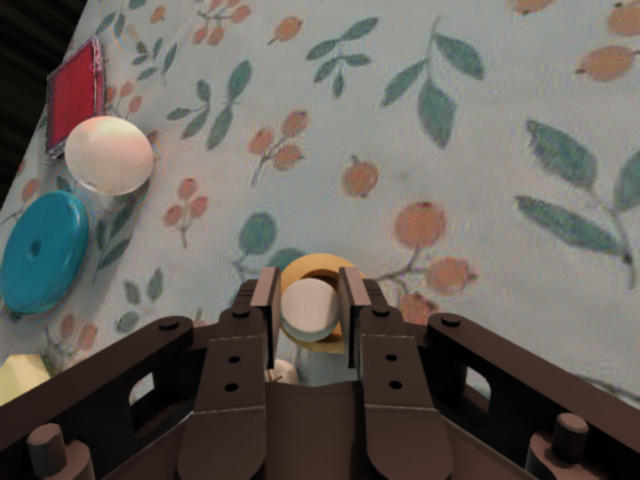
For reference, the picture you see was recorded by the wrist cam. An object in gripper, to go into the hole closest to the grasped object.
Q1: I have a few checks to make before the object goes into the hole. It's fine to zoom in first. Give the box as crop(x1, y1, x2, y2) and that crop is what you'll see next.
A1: crop(230, 240, 400, 410)
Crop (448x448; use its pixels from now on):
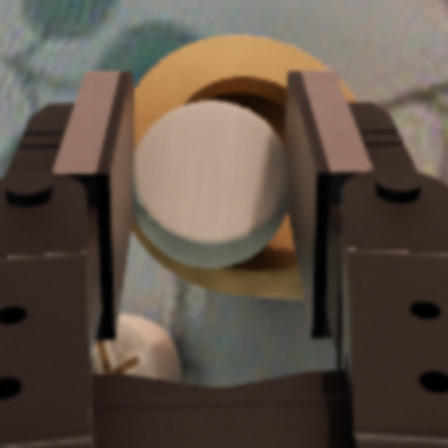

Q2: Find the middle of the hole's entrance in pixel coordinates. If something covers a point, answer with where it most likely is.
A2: [249, 145]

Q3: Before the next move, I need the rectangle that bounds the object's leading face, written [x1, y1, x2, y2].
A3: [135, 127, 286, 270]

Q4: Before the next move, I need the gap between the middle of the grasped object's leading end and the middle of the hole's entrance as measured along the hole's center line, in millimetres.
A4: 4.5 mm

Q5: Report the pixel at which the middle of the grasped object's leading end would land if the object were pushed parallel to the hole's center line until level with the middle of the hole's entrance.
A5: [207, 206]

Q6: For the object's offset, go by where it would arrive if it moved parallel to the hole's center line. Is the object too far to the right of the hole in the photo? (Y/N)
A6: N

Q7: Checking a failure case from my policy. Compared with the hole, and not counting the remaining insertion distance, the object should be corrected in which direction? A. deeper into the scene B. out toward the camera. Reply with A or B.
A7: A

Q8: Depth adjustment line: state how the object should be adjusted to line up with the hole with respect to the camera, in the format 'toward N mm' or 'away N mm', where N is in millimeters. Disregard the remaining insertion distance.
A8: away 12.5 mm

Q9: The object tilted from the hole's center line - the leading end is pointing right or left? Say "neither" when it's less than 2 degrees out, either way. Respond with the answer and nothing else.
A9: right

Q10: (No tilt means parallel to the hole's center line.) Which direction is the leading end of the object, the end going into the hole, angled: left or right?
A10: right

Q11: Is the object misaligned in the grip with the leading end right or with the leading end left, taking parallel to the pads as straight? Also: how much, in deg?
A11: right, 1 degree
